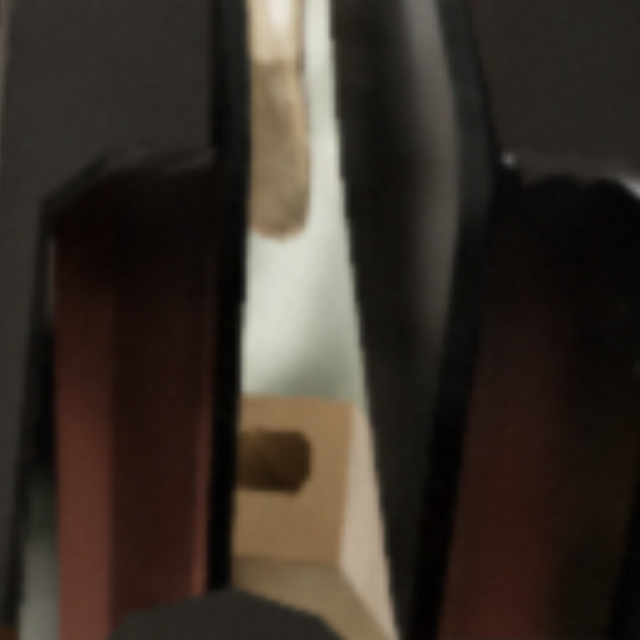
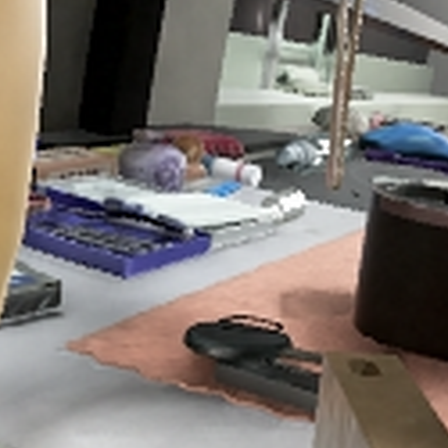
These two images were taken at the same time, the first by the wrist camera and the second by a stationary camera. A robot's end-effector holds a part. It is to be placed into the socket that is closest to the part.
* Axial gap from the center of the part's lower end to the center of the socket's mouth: 28.6 mm
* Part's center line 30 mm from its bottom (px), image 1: (273, 36)

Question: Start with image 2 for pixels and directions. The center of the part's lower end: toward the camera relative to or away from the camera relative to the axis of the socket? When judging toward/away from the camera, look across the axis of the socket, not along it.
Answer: Away
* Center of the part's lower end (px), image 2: (333, 189)

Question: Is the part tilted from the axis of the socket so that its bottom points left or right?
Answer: Right

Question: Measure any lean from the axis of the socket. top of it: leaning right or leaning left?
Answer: left
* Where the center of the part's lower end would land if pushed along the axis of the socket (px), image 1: (356, 373)
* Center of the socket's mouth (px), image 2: (363, 367)

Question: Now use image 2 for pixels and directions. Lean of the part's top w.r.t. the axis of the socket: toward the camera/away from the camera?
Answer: Away

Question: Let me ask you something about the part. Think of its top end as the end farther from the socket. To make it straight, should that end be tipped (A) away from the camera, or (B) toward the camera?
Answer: B
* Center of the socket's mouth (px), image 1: (271, 460)
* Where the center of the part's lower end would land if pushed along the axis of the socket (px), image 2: (311, 349)
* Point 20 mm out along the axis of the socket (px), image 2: (380, 255)
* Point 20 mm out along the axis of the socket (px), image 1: (208, 367)
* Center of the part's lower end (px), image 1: (274, 229)

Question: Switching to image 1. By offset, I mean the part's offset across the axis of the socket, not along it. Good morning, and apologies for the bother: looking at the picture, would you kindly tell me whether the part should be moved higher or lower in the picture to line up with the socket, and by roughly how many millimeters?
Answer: Lower, by 6.4 mm

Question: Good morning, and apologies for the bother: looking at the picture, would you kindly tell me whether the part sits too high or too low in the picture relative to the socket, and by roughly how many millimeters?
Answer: Too high, by 6.4 mm
